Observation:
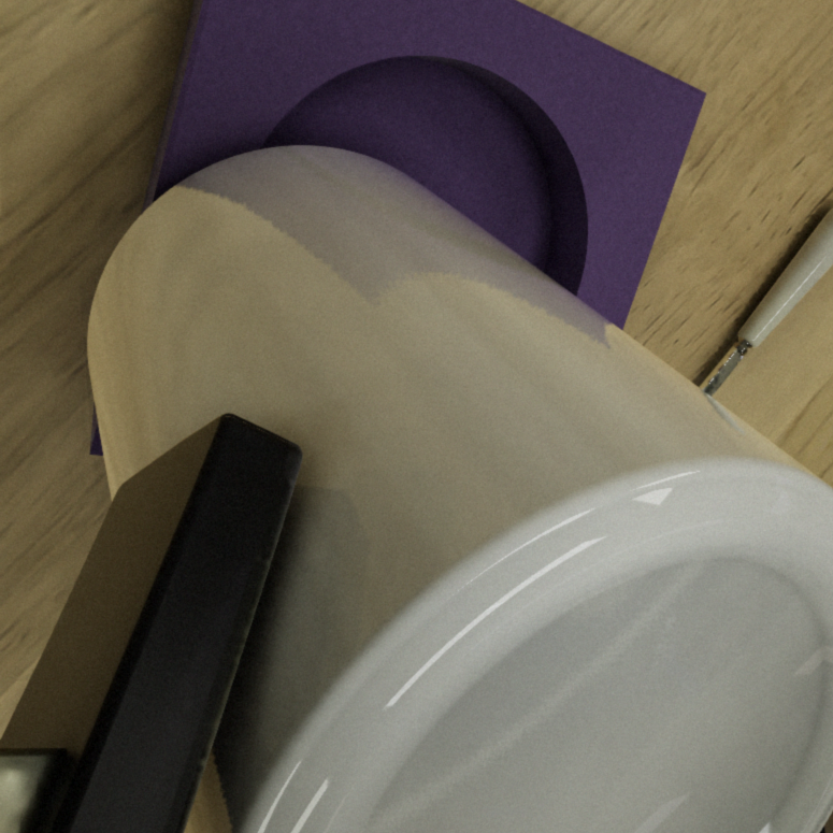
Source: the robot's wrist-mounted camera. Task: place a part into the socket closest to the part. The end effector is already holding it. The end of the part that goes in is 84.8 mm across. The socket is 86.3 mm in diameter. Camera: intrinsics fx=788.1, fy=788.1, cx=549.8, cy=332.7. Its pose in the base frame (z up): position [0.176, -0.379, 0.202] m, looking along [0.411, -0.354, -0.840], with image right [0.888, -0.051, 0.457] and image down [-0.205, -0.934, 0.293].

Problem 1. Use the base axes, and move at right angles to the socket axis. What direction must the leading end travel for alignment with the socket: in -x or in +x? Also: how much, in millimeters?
+x, 30 mm

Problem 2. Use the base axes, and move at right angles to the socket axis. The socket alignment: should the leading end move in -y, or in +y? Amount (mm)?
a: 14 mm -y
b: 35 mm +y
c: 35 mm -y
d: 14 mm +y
d

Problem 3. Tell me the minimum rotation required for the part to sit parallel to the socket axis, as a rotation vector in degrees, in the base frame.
[-2, -1, 0]

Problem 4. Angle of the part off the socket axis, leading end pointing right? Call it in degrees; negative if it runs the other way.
-1

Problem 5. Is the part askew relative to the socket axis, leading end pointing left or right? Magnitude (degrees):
left, 1°

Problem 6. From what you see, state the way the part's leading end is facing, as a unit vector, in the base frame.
[-0.02, 0.04, -1.00]

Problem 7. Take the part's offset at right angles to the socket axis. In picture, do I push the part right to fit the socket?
Yes

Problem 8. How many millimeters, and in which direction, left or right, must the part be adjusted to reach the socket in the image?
30 mm, right

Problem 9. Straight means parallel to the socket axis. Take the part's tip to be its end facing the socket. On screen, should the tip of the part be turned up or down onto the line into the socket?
down

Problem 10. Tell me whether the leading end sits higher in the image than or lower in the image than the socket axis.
lower

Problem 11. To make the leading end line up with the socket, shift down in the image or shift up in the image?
up

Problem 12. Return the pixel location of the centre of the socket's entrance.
[428, 251]

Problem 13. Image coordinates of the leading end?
[307, 340]

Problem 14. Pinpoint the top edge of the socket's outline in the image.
[418, 55]

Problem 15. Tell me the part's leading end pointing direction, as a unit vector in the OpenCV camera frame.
[-0.47, -0.32, 0.82]

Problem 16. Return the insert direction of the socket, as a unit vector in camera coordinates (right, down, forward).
[-0.46, -0.29, 0.84]

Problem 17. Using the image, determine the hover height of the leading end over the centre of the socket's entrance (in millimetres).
3 mm

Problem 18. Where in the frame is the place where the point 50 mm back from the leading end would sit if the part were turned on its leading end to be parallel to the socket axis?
[367, 430]

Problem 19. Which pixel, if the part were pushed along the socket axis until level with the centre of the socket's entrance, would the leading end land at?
[305, 336]
